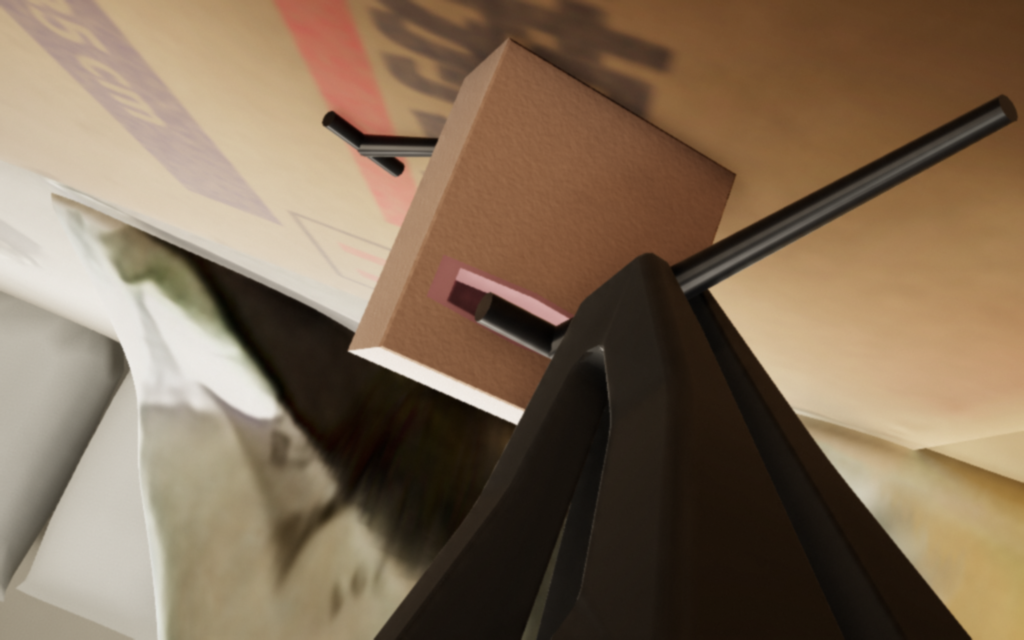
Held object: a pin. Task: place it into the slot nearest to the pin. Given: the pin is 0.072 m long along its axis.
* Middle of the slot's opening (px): x=525, y=319
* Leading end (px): x=551, y=350
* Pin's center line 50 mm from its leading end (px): x=810, y=213
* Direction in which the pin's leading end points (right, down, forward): [-0.53, 0.33, 0.78]
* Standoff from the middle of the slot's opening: 25 mm
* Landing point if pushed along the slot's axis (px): x=491, y=355

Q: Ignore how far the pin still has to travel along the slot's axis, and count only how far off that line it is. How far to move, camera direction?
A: 8 mm away from the camera.

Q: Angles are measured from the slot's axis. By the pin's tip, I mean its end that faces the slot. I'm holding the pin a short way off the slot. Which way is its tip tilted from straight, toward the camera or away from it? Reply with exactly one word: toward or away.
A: toward

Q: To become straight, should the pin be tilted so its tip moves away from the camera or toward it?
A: It should be tilted so its tip moves away from the camera.

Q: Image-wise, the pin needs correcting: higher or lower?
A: Higher

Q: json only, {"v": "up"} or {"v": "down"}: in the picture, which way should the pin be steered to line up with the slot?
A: {"v": "up"}
